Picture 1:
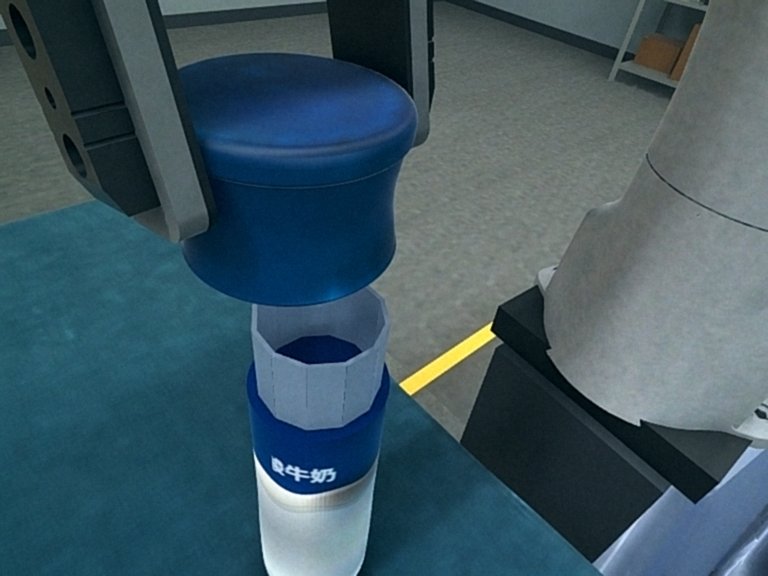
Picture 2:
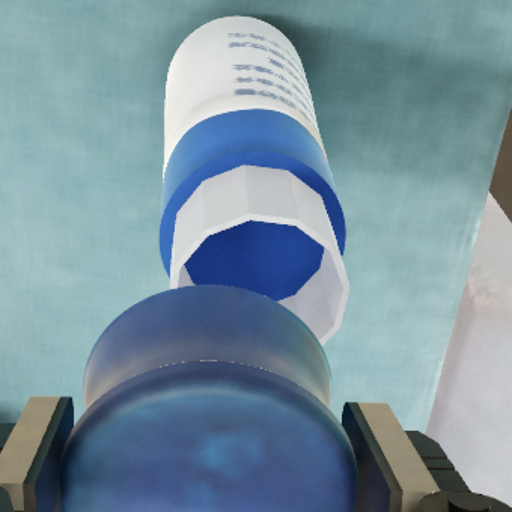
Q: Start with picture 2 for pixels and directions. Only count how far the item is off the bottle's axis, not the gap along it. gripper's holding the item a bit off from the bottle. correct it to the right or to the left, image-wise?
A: to the right

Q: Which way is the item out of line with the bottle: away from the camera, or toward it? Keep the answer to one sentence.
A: It is out of line away from the camera.

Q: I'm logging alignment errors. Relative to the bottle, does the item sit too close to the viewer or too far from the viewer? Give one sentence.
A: It sits too far from the viewer.
